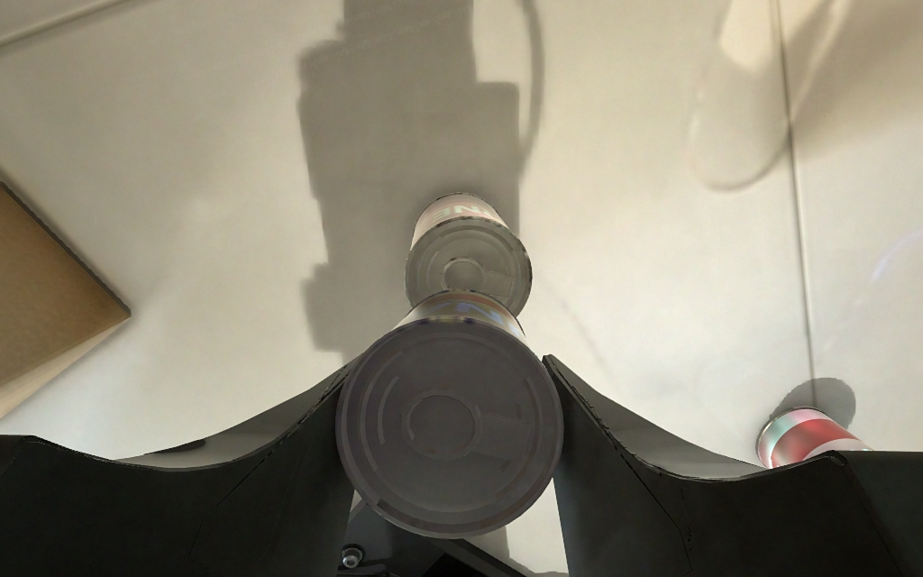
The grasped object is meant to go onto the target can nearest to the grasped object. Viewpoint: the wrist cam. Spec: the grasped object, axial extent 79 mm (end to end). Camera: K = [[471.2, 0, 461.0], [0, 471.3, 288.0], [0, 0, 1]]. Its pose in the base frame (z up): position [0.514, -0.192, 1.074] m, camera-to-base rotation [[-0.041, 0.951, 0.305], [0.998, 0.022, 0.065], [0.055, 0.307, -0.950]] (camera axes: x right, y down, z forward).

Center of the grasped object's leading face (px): (460, 355)
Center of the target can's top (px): (468, 280)
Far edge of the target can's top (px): (478, 339)
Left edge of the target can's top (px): (404, 291)
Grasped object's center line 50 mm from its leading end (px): (455, 392)
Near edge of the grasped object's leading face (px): (449, 289)
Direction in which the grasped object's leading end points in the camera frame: [0.03, -0.08, 1.00]
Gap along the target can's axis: 16 mm
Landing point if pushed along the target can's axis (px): (458, 338)
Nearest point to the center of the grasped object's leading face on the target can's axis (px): (471, 292)
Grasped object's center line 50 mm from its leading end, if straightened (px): (469, 429)
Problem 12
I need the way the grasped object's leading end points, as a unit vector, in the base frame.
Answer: [0.23, 0.09, -0.97]
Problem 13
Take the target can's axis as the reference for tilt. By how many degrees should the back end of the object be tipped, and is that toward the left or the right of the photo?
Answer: 3°, toward the right.
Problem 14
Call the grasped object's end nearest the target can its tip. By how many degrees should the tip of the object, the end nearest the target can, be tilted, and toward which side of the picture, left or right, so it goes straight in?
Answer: 3° to the left
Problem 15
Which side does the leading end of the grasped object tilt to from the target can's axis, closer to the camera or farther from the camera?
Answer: Farther
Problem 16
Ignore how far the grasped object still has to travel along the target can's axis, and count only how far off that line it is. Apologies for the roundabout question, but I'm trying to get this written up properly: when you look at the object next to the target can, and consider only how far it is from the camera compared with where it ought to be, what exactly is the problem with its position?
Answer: It's too far from the camera
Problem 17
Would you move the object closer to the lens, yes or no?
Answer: Yes
